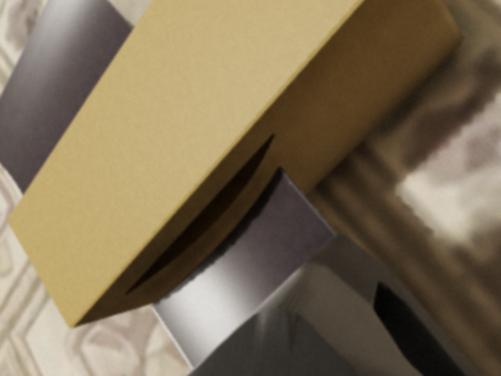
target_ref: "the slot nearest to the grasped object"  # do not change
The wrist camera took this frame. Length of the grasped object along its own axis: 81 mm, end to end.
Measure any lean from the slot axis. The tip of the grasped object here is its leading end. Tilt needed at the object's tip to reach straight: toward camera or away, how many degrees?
Toward, 2°
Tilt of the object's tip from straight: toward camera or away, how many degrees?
Away, 2°
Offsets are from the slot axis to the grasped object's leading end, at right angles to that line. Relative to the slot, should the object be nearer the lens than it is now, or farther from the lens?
Nearer
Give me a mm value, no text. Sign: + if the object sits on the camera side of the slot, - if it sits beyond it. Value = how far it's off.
-6.4
